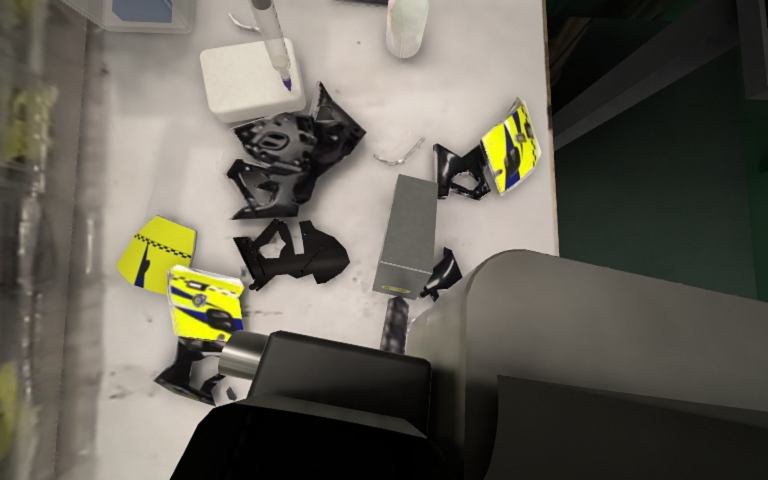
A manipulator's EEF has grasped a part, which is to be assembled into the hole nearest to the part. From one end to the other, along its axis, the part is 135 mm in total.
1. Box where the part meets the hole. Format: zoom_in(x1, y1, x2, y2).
zoom_in(360, 280, 460, 380)
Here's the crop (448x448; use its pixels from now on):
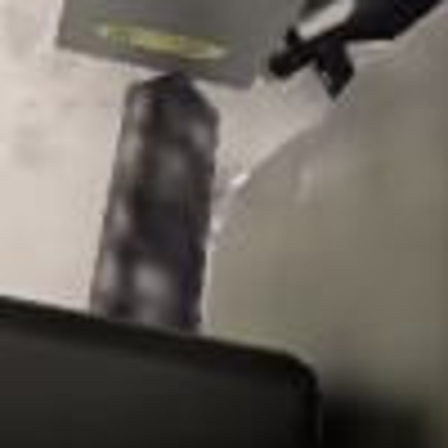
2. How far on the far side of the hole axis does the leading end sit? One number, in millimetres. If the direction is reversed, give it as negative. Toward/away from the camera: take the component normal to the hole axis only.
7
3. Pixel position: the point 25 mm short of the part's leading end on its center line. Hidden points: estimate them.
(146, 284)
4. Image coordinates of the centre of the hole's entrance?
(163, 41)
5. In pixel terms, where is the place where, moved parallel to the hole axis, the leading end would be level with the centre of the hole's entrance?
(174, 69)
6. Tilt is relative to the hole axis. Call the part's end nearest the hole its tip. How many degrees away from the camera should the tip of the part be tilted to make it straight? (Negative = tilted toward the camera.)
4.4°
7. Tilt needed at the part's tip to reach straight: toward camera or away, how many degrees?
Away, 4.4°
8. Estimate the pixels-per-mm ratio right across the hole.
8.6
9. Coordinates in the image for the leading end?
(174, 69)
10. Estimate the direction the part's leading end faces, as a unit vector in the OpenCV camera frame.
[0.15, -0.83, 0.54]
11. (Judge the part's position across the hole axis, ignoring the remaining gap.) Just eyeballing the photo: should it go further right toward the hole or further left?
It should go further left.
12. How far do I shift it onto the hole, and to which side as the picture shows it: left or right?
2 mm to the left
